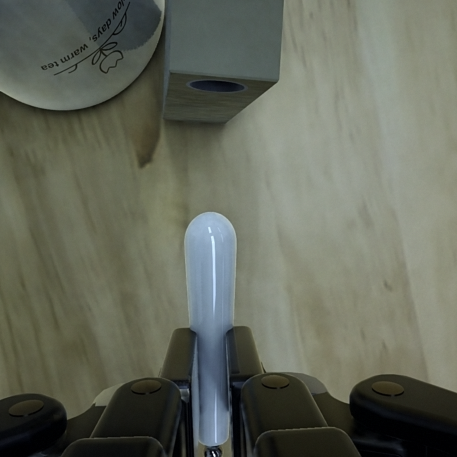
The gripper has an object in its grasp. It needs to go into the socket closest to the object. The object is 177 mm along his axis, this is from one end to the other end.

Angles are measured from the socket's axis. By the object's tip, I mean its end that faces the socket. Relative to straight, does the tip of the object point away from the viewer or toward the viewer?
away
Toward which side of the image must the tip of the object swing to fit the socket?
Right
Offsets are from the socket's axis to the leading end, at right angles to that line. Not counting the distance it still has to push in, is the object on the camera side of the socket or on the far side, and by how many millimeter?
On the camera side, 2 mm.
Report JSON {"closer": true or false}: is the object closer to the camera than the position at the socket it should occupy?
{"closer": true}
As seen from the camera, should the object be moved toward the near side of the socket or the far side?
far
